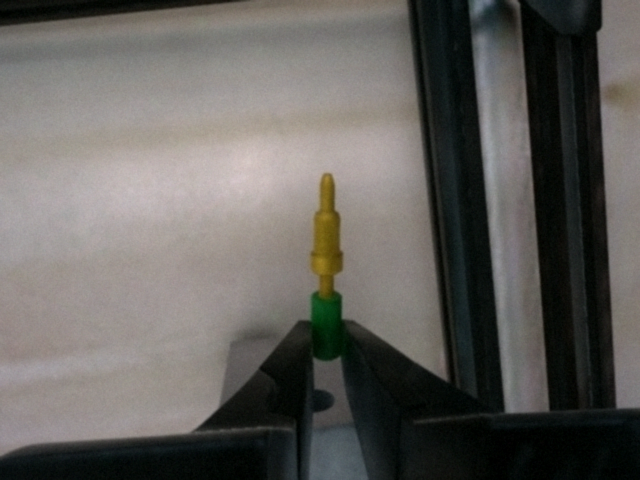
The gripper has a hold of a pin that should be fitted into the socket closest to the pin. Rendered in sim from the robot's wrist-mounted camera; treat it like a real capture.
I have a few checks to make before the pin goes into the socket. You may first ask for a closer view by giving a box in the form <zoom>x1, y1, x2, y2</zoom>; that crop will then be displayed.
<zoom>210, 250, 430, 470</zoom>
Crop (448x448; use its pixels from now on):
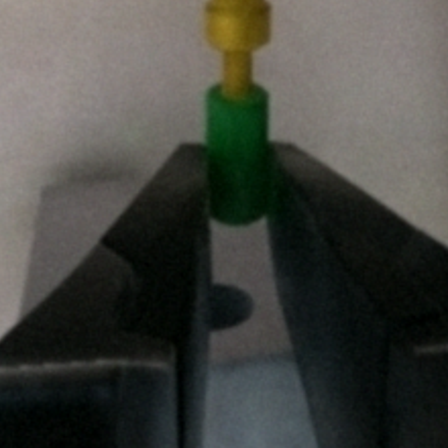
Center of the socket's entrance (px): (211, 305)
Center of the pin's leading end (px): (236, 209)
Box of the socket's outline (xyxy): [169, 283, 254, 331]
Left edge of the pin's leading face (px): (205, 209)
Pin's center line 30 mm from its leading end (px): (237, 28)
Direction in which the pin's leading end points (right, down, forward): [0.00, 0.96, 0.29]
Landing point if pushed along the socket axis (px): (237, 317)
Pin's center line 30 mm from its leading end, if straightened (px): (233, 17)
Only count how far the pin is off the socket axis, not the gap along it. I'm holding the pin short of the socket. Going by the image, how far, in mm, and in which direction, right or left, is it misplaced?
4.0 mm, right
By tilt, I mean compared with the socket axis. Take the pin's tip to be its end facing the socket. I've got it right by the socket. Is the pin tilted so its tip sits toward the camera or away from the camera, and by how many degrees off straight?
Tip away from the camera, 12°
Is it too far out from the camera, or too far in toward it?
Too far in toward the camera, 3.5 mm.
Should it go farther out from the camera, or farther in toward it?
Farther out from the camera, 3.5 mm.
